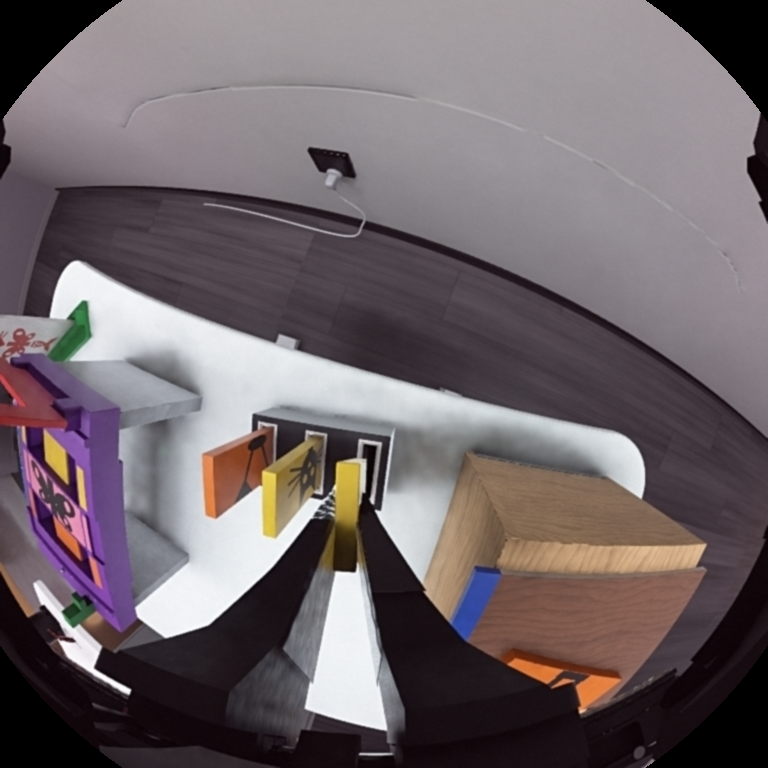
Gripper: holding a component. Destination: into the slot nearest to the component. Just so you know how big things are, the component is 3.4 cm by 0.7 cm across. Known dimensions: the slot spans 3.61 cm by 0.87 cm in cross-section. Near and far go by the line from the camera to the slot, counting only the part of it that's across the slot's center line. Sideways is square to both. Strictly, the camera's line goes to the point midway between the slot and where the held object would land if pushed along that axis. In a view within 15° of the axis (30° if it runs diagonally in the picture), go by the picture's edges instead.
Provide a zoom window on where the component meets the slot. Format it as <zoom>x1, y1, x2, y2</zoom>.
<zoom>170, 350, 470, 650</zoom>
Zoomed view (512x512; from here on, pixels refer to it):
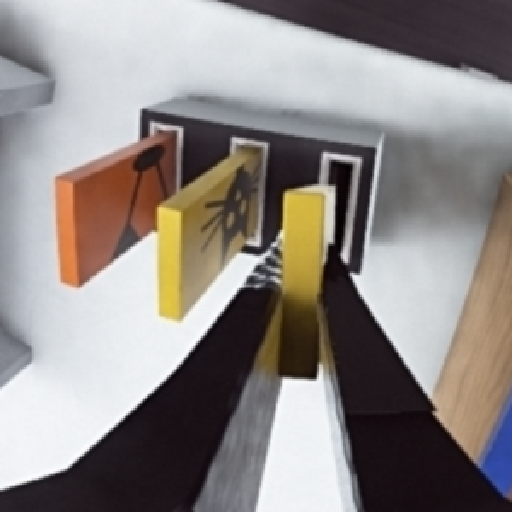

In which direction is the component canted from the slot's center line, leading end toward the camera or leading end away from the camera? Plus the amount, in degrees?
away, 19°

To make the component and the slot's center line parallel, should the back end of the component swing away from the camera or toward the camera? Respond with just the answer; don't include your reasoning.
away

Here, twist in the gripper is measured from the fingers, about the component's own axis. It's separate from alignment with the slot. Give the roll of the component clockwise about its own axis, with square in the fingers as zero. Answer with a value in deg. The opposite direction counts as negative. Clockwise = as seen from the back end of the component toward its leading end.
2

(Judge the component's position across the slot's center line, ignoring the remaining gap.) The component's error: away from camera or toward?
Away from the camera.

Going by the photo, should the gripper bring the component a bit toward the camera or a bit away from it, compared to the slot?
A bit toward the camera, 4.3 mm.

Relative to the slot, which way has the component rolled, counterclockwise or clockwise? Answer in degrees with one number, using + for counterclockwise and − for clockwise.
5

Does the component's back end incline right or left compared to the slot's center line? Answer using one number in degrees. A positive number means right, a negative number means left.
0
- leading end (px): x=322, y=235
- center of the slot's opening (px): x=335, y=209
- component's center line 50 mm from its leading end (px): x=314, y=255
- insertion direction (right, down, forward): [0.11, -0.07, 0.99]
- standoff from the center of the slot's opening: 15.5 mm
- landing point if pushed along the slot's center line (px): x=330, y=219
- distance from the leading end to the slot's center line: 4.3 mm
